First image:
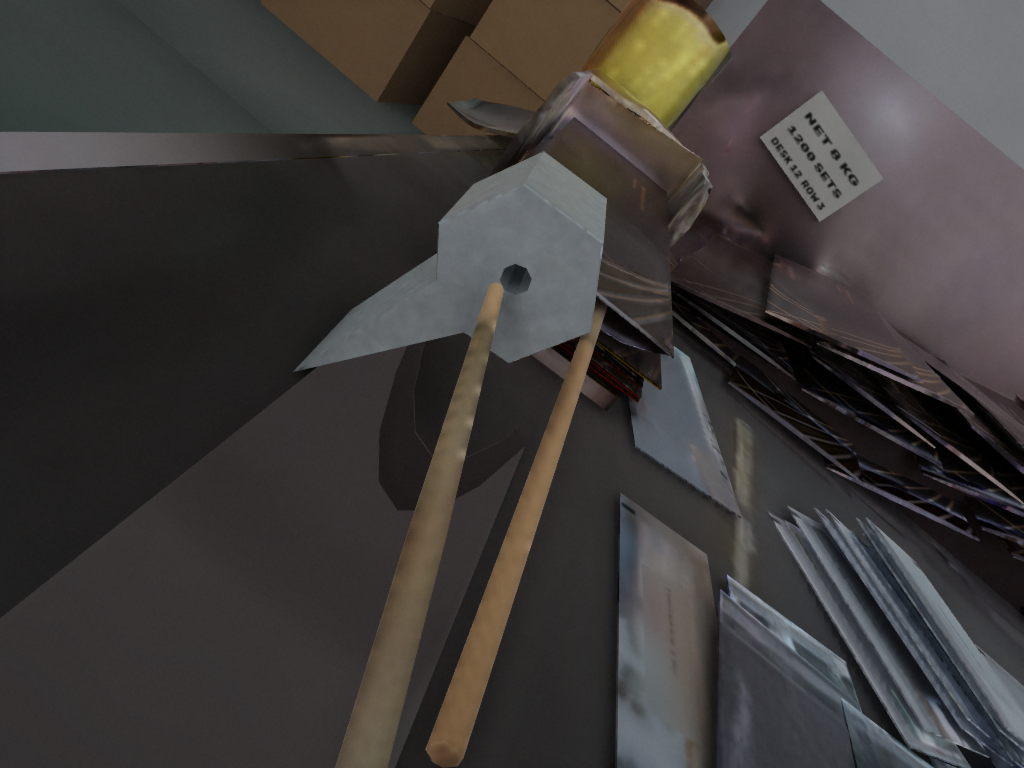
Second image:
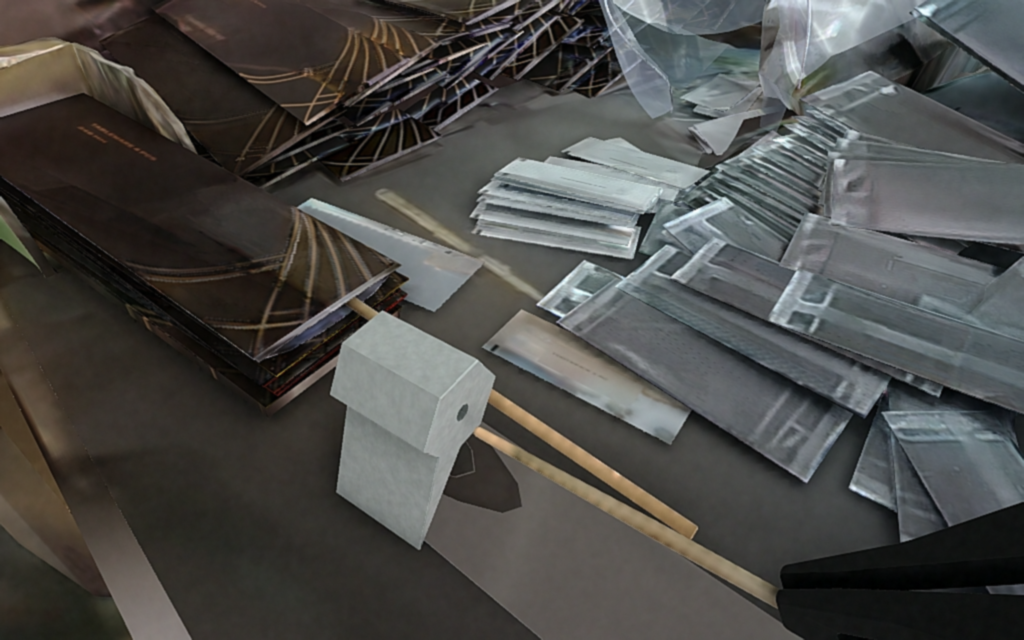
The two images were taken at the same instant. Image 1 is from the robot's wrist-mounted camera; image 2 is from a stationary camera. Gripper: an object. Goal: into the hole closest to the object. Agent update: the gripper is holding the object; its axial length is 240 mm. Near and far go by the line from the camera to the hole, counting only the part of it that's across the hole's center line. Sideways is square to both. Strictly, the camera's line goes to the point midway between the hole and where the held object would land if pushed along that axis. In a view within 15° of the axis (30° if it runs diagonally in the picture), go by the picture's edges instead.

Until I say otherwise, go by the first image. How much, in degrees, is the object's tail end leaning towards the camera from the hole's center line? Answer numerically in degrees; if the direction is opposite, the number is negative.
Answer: -12
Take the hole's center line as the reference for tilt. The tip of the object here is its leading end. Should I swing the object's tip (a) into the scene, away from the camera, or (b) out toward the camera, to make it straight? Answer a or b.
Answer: a
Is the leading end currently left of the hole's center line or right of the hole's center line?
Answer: Left
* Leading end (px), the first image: (496, 287)
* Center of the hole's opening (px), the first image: (515, 279)
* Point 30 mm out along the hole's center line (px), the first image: (492, 336)
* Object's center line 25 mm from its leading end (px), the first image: (474, 366)
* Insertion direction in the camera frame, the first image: [0.13, -0.44, 0.89]
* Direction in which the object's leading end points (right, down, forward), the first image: [0.13, -0.63, 0.77]
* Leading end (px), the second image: (475, 430)
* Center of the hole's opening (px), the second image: (462, 412)
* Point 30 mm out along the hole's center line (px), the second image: (542, 457)
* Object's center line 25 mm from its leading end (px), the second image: (545, 469)
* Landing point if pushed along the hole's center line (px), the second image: (457, 420)
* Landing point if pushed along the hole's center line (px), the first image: (501, 276)
